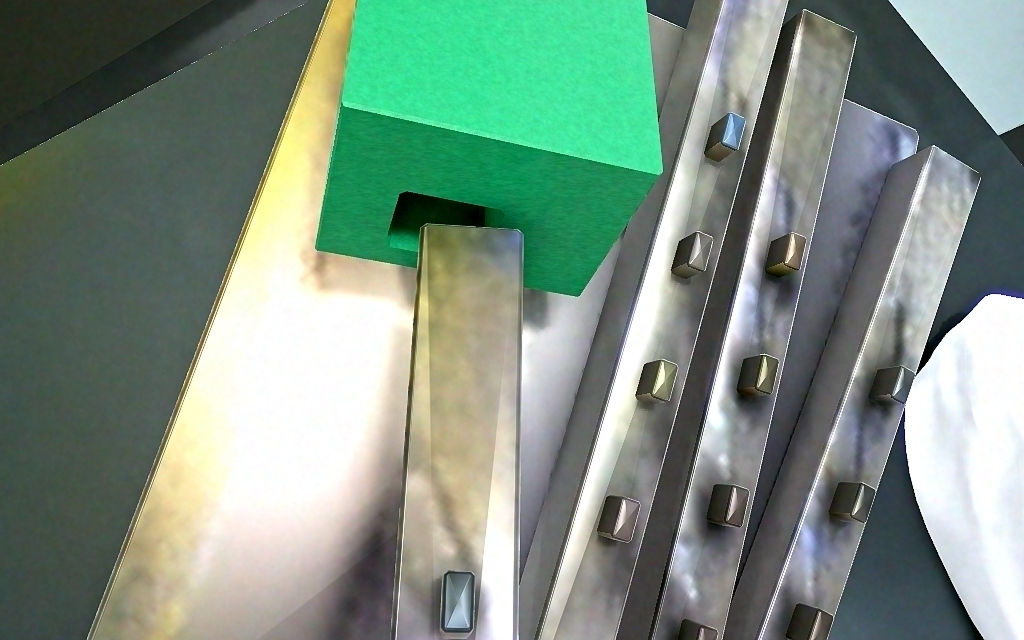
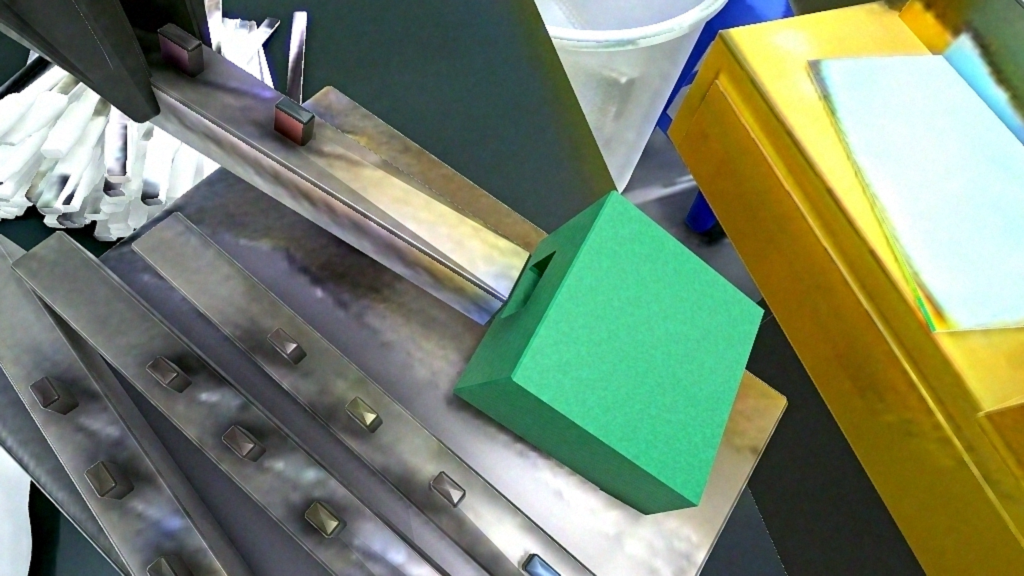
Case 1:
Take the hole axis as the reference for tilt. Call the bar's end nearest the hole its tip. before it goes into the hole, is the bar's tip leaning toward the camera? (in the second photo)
yes
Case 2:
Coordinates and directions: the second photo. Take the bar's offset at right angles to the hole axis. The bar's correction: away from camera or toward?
Away from the camera.
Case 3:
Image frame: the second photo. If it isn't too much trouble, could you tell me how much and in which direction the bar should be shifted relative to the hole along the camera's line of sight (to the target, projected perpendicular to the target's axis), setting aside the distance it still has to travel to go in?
3.2 mm away from the camera
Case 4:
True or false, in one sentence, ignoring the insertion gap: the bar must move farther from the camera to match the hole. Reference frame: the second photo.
True, it must move farther from the camera.
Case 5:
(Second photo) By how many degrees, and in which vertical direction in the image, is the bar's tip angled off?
4° up
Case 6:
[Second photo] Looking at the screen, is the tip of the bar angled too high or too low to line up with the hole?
Too high
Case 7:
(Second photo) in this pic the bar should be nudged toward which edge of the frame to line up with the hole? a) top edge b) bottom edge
a
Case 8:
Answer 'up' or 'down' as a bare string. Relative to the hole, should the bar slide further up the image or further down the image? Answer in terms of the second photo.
up
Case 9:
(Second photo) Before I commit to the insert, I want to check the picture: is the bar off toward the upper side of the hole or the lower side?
It's off toward the lower side in the picture.
